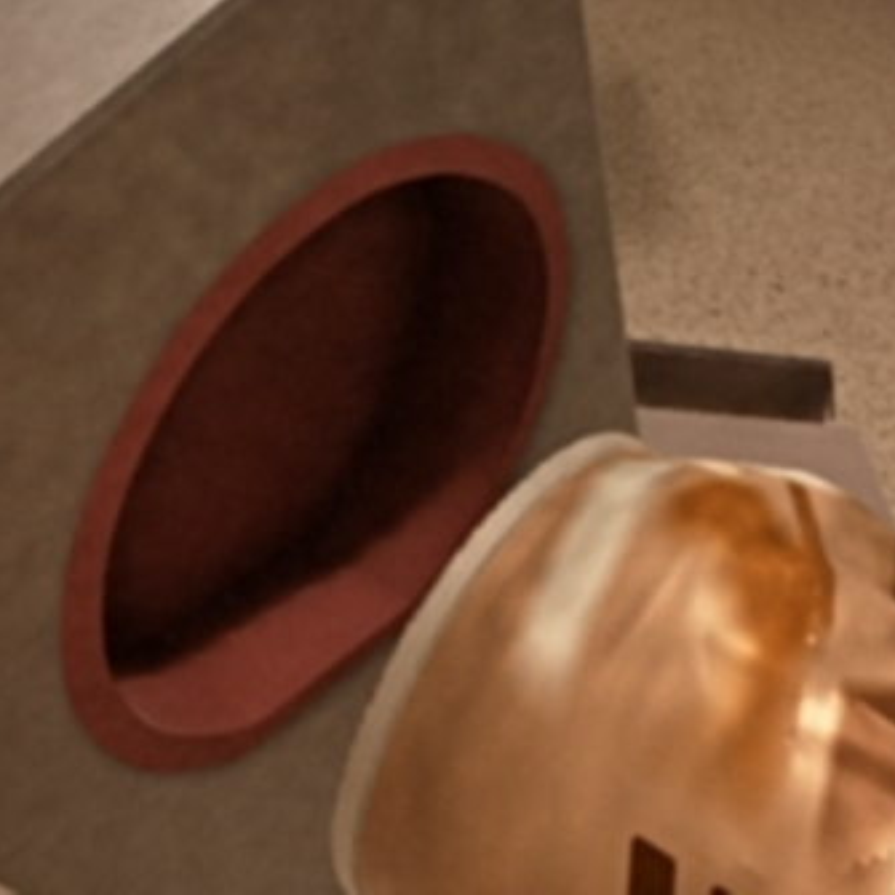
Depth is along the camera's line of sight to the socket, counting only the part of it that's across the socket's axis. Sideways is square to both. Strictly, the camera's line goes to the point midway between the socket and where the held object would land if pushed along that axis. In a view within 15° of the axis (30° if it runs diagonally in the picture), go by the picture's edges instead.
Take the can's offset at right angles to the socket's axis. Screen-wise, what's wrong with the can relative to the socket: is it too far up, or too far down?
It's too far down on the screen.
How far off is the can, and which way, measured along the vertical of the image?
10 mm toward the bottom
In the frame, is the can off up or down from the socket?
down
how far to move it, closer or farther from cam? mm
closer, 14 mm
